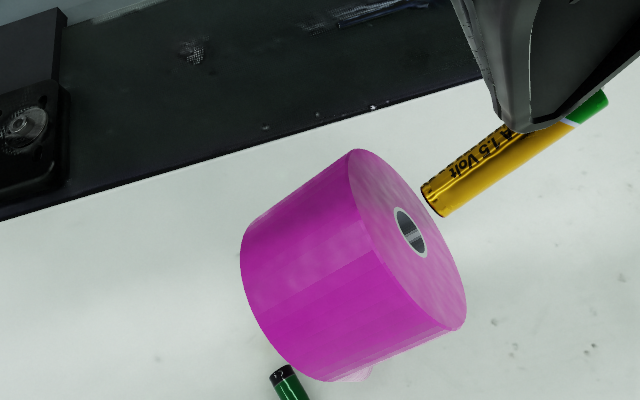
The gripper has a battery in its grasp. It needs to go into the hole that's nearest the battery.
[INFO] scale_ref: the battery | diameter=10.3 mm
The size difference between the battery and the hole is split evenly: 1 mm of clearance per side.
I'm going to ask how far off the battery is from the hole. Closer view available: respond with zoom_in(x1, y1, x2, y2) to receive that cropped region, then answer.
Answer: zoom_in(340, 90, 570, 320)
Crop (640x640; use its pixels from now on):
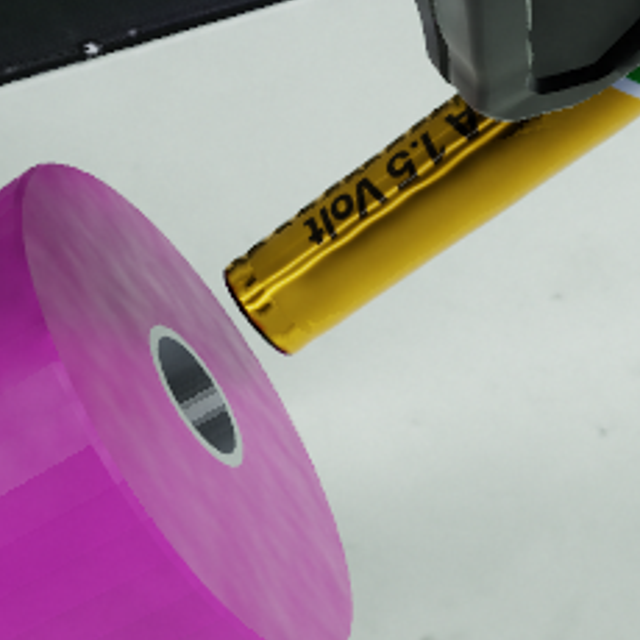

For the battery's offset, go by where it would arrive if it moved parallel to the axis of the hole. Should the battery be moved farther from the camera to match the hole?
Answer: No

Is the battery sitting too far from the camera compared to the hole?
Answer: Yes

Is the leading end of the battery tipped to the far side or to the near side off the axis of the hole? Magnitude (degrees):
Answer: 0 degrees

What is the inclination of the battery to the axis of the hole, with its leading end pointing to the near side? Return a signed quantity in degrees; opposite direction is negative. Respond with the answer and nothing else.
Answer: 0

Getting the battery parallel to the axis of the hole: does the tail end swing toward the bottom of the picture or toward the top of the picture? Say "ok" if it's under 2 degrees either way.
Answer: down

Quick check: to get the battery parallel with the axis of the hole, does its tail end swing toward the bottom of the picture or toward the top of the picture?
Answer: down
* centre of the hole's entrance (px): [197, 394]
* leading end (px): [256, 313]
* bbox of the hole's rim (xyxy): [157, 336, 235, 454]
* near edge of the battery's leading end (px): [243, 319]
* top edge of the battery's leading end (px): [222, 268]
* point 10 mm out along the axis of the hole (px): [291, 340]
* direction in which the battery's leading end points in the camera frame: [-0.70, 0.58, 0.42]
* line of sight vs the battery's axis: 76 degrees
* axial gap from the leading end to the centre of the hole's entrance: 8 mm
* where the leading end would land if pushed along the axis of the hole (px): [181, 356]
